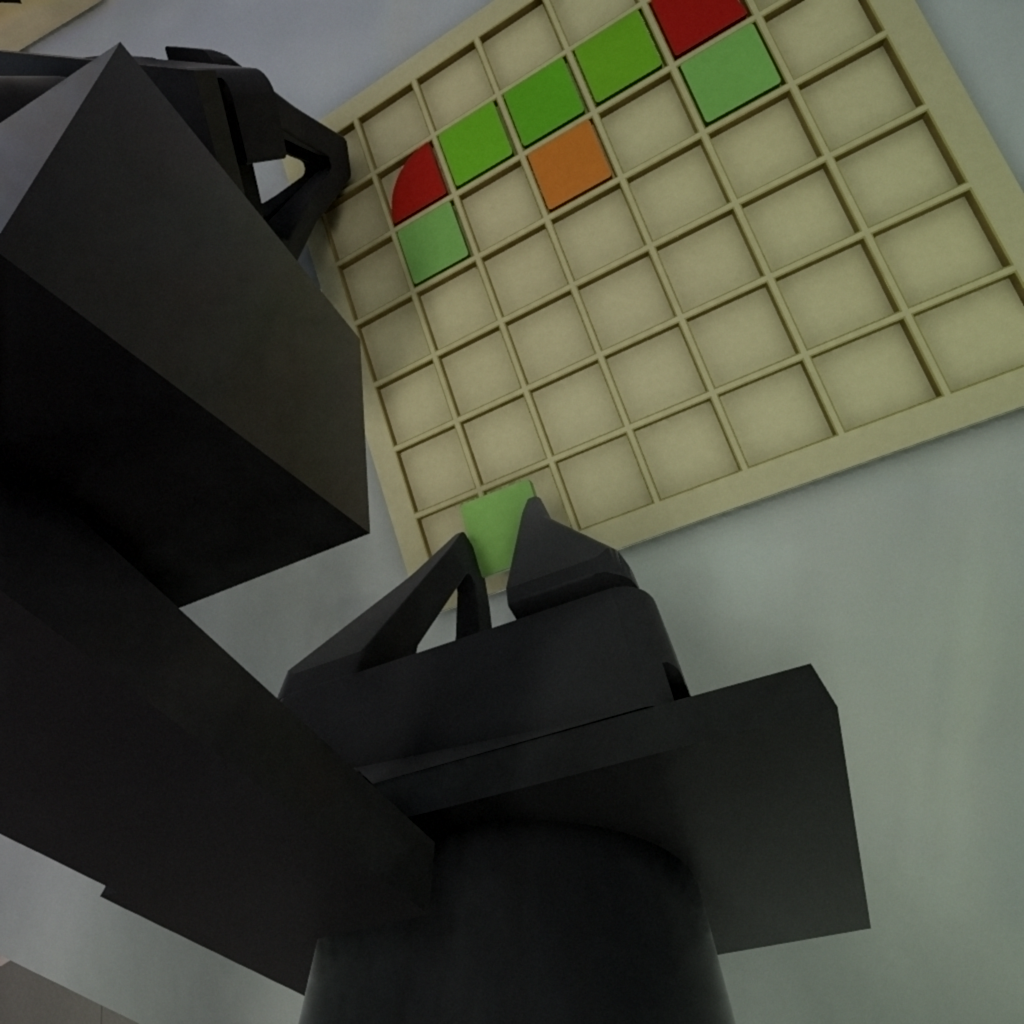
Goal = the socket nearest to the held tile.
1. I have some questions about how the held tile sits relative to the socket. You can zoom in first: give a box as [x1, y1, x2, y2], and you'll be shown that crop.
[410, 430, 660, 680]
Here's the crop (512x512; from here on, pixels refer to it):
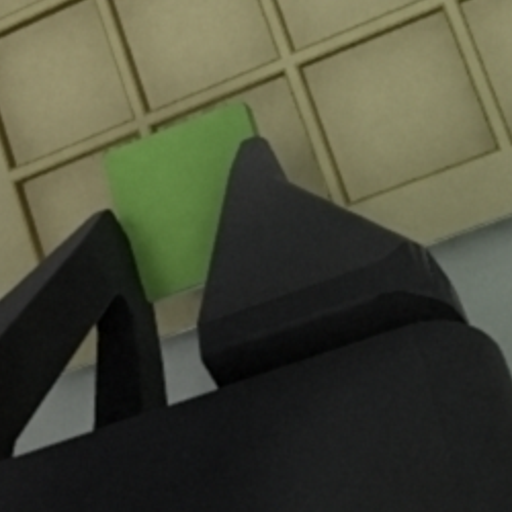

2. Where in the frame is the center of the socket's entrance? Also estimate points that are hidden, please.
(238, 166)

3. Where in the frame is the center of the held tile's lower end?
(200, 204)

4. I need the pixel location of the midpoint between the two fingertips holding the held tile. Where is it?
(193, 207)

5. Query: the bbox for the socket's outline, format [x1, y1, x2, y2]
[149, 71, 333, 260]

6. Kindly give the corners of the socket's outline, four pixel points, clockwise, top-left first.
(149, 126), (283, 71), (333, 209), (194, 260)

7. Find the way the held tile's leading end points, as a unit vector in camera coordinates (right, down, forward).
[0.33, 0.15, 0.93]

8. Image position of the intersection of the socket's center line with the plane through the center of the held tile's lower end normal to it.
(196, 157)

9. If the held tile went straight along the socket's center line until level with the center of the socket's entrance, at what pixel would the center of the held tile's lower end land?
(242, 207)

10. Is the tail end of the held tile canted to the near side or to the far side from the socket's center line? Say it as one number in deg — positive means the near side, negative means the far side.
-3

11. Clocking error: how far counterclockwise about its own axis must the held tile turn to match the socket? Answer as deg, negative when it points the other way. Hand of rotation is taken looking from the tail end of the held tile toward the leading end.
1

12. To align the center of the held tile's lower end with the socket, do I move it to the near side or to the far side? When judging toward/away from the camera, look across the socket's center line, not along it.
Far side

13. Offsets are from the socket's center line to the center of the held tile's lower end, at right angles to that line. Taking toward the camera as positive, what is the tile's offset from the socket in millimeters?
2 mm

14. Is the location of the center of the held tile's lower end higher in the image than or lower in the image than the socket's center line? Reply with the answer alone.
Lower

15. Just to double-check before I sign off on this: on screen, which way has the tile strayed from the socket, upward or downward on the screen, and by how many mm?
Downward, 7 mm

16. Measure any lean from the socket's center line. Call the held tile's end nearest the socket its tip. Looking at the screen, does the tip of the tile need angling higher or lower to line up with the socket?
Higher
